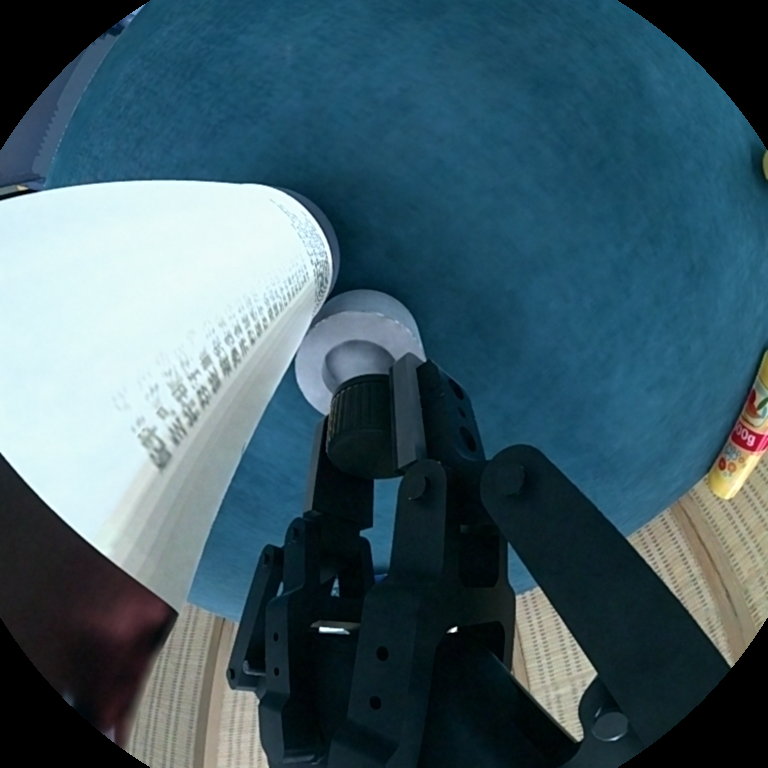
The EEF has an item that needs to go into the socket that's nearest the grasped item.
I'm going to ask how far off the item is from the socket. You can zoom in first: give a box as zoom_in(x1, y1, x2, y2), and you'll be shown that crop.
zoom_in(250, 250, 510, 510)
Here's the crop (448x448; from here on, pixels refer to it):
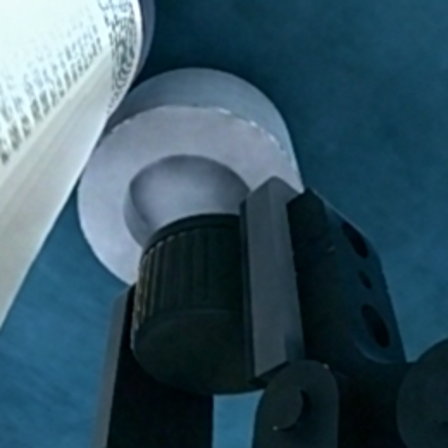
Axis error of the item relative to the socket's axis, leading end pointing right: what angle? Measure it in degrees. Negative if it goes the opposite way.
-2
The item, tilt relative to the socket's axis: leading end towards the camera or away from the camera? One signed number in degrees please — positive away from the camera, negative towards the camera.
-12
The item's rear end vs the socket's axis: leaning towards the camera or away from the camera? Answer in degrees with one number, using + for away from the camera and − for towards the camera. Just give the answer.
12
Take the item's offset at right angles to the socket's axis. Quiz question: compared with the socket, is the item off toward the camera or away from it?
Toward it
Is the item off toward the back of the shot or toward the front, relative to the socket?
Toward the front
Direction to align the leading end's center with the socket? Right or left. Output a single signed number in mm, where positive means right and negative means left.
-7.1
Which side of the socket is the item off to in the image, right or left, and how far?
Right, 7.1 mm
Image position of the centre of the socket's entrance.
[189, 214]
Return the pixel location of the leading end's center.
[219, 270]
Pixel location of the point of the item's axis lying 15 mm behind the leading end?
[220, 335]
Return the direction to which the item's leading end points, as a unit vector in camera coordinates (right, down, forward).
[-0.02, -0.70, 0.71]
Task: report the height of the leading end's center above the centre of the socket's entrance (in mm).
28.2 mm
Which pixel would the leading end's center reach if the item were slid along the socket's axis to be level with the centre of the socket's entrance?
[220, 197]
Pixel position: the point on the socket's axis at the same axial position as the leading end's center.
[181, 288]
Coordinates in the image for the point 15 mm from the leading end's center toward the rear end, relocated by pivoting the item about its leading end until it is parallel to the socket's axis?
[218, 323]
